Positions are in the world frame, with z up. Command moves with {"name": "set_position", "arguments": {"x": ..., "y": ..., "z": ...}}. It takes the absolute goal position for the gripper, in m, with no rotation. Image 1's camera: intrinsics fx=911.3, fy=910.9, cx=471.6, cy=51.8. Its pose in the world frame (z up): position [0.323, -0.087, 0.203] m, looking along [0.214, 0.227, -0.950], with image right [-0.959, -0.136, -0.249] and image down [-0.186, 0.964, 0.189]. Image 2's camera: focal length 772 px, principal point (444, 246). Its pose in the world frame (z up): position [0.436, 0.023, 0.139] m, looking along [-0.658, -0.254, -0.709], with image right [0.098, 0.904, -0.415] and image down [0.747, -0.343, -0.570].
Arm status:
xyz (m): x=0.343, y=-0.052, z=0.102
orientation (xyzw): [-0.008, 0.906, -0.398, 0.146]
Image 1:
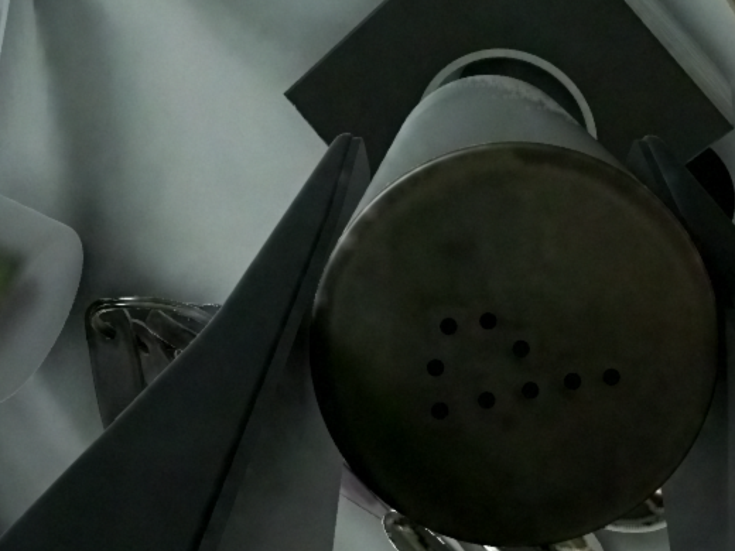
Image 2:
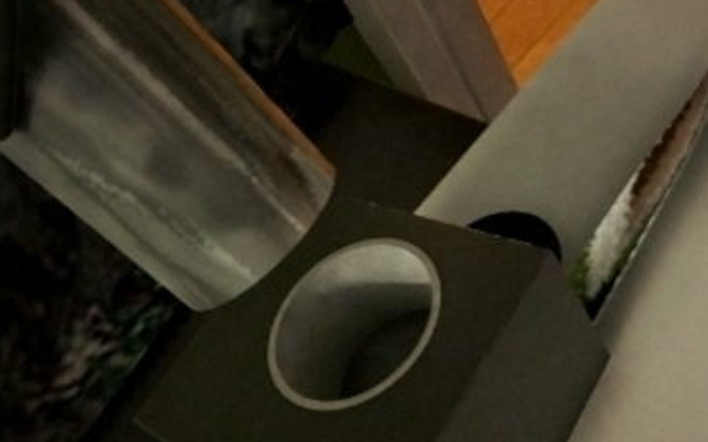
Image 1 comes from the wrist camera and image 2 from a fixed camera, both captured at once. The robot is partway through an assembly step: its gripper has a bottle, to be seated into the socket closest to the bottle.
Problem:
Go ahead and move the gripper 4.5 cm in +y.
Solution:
{"name": "set_position", "arguments": {"x": 0.343, "y": -0.007, "z": 0.102}}
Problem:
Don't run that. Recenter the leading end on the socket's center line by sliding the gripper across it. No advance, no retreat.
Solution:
{"name": "set_position", "arguments": {"x": 0.346, "y": -0.049, "z": 0.102}}
